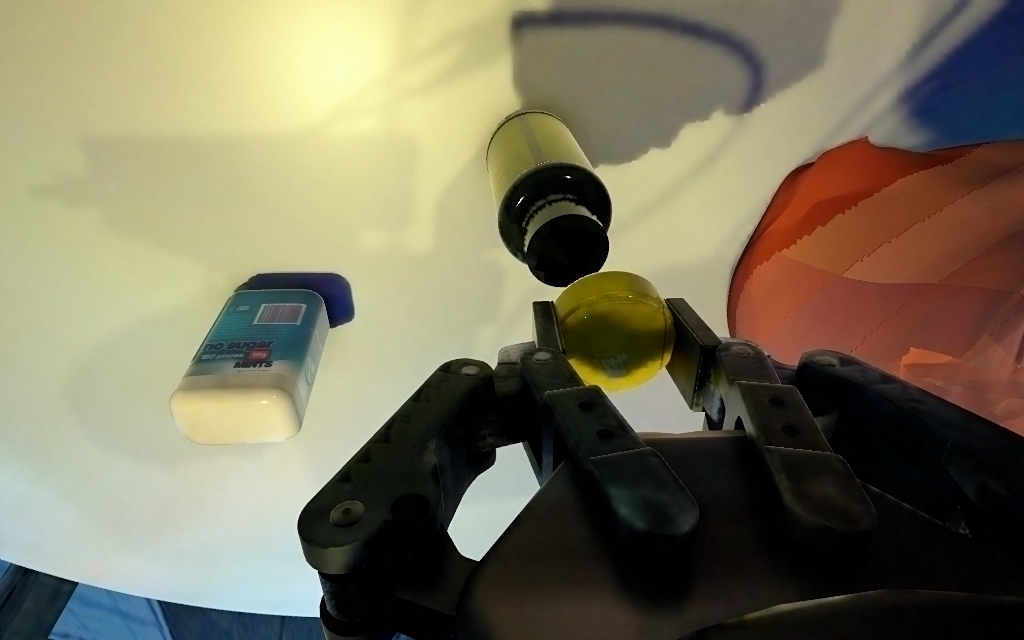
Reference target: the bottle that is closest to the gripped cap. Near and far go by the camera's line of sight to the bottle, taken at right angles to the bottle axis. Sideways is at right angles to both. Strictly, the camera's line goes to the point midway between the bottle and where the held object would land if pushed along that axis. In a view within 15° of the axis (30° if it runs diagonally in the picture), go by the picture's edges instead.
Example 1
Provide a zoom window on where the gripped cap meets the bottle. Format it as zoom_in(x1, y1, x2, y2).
zoom_in(460, 130, 720, 390)
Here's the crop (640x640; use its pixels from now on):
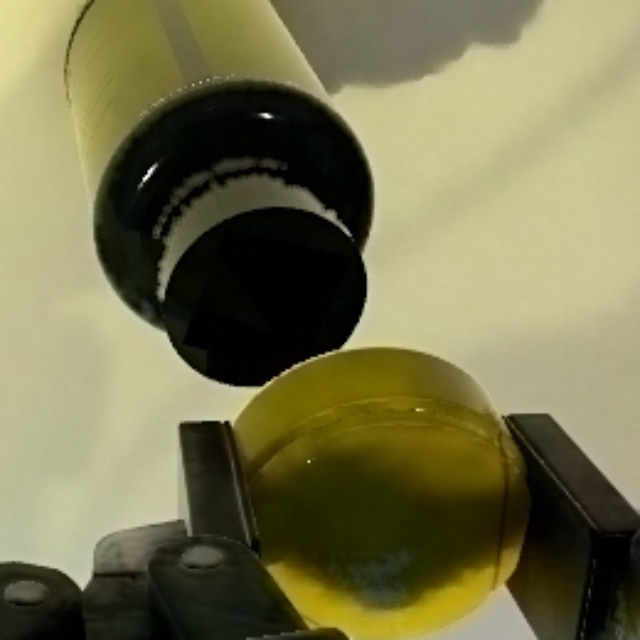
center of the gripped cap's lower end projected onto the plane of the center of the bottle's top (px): (306, 338)

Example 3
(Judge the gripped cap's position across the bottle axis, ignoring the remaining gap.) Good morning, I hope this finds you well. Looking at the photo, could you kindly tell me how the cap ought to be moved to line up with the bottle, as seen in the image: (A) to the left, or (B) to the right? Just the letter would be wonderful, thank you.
A

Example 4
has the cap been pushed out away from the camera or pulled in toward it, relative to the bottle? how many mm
pushed out away from the camera, 9.6 mm
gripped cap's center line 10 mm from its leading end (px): (372, 510)
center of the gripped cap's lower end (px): (359, 463)

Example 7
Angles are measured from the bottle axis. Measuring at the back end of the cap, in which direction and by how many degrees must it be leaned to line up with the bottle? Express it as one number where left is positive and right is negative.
-4°
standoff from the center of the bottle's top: 33.0 mm
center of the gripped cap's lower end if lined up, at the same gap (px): (312, 424)
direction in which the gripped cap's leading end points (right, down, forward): [-0.03, -0.64, 0.77]
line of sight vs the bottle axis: 33 degrees
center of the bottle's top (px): (265, 301)
